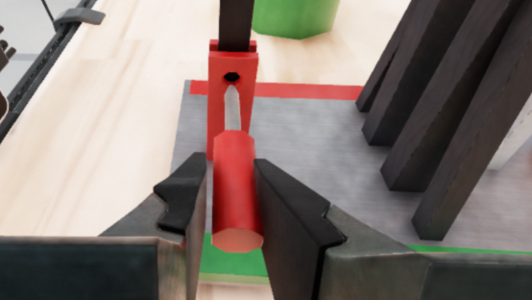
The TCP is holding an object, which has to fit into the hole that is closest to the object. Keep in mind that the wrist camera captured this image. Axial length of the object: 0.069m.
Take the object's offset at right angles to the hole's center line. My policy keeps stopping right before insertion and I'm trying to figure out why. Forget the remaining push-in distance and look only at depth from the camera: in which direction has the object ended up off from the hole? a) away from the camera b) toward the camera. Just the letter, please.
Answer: b

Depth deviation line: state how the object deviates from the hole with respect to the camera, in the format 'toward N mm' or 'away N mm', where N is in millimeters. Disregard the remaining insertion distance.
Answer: toward 3 mm
